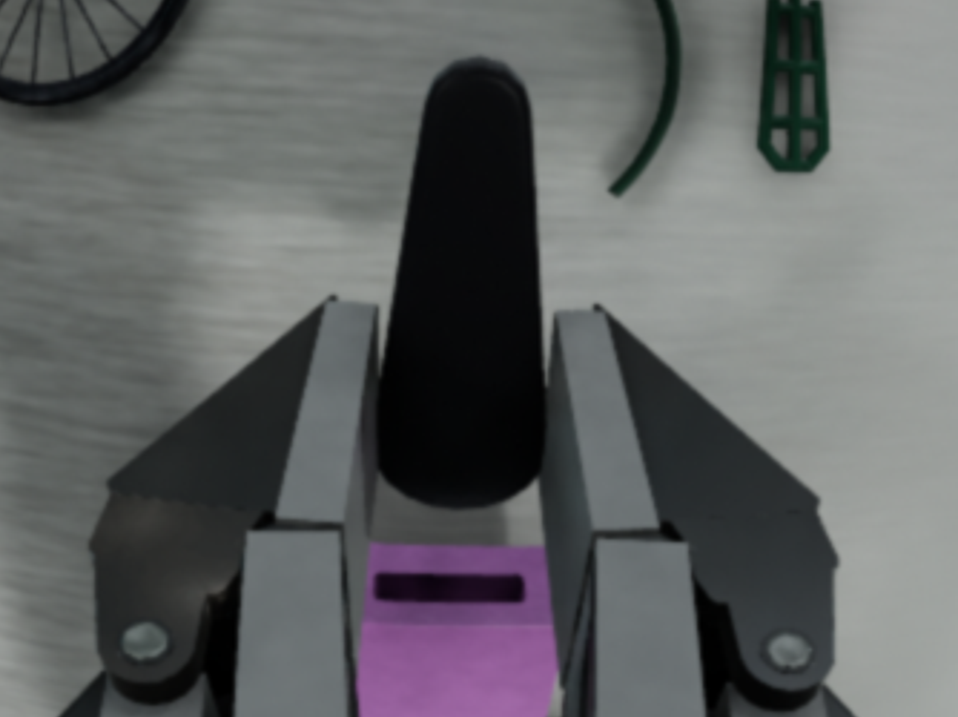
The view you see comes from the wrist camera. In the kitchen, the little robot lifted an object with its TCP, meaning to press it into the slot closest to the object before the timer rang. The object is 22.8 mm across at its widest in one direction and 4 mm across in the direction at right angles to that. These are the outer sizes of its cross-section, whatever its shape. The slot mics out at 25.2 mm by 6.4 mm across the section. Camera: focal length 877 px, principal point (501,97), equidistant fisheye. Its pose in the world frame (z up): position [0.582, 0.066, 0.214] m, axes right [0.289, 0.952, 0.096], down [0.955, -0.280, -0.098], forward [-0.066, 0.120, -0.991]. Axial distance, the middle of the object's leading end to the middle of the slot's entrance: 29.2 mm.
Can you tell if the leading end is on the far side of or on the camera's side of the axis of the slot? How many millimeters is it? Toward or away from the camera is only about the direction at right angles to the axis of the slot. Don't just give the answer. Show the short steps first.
Leading end at (456,502), slot at (449,588)
Gap along the axis ≈ 29.2 mm
Pushed straight in, it lands at (447,624)
Its miss has a component of 36.3 px towards the camera
Scale that way ≈ 4.59 px/mm
Offset = 36.3 / 4.59 = 7.9 mm
Answer: 7.9 mm to the camera's side

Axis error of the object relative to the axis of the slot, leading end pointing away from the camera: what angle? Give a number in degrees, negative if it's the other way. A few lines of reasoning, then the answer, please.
Leading end at (456,502)
50 mm back along its center line: (470,191)
If it were straight, that would be at (482,177)
The difference has a component of 13.6 px towards the camera
At about 3.79 px/mm, that's 13.6 / 3.79 = 3.6 mm
Its rear end leans asin(3.6 / 50) = 4° that way, so its leading end points away from the camera
Answer: 4

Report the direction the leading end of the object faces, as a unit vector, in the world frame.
[0.84, -0.27, -0.48]

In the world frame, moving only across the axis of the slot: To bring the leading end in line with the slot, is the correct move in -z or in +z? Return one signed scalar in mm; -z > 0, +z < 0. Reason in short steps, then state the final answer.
Move right ≈ -0.1 mm, along [0.37, 0.93, 0.07]
Move away from the camera ≈ 7.9 mm, along [-0.36, 0.21, -0.91]
z: -0.1 × 0.07 + 7.9 × -0.91 = -7.2 mm
Answer: 7.2

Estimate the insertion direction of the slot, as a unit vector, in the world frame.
[0.86, -0.30, -0.42]

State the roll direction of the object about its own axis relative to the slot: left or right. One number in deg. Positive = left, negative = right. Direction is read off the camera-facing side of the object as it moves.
2
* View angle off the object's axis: 41 degrees
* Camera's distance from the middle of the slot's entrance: 15.3 cm
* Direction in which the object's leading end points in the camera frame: [-0.06, 0.92, 0.39]
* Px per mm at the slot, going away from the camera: 4.4
